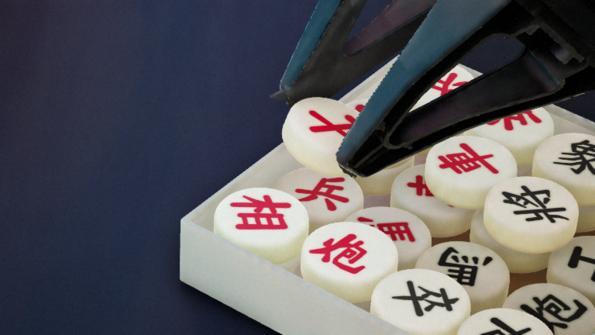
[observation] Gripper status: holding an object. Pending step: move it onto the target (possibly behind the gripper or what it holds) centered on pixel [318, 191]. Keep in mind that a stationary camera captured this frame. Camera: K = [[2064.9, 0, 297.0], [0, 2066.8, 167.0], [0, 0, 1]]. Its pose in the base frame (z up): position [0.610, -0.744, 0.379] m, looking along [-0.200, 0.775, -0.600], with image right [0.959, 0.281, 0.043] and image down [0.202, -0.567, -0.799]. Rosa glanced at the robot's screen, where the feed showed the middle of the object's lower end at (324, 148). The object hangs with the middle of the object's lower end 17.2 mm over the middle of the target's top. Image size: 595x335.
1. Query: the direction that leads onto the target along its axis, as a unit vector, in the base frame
[0.00, 0.00, -1.00]
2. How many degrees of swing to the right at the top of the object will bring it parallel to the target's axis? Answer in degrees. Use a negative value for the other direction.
-16
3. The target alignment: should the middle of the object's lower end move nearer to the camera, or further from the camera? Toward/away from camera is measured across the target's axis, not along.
Further
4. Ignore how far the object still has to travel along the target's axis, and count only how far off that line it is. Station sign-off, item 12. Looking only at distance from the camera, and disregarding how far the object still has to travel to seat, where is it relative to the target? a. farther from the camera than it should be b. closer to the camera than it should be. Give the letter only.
b
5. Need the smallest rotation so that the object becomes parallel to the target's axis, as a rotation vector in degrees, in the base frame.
[3, -16, 0]
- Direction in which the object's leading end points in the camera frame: [-0.32, 0.74, 0.58]
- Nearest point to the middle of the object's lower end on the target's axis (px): (321, 143)
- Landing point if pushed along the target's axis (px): (321, 196)
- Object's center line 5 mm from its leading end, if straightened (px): (325, 134)
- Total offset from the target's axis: 2.6 mm
